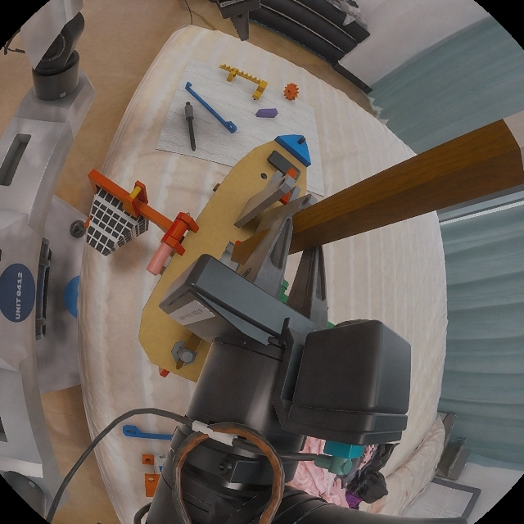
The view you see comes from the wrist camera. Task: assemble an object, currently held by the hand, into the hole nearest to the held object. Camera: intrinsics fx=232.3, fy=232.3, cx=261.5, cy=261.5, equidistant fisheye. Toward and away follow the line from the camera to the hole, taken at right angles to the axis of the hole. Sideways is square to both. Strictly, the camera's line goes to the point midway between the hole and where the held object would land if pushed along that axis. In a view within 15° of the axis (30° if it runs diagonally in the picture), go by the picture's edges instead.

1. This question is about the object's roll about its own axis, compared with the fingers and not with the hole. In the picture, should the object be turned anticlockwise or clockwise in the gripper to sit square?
clockwise
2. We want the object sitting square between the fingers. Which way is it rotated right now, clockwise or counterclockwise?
Right now it's rotated counterclockwise, by 15°.
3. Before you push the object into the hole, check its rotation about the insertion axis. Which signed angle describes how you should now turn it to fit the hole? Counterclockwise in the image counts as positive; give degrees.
-14°
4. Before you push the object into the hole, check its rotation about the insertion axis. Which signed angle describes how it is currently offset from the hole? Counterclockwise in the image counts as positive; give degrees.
+14°
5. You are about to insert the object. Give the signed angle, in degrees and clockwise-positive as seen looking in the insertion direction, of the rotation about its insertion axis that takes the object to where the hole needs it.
+14°
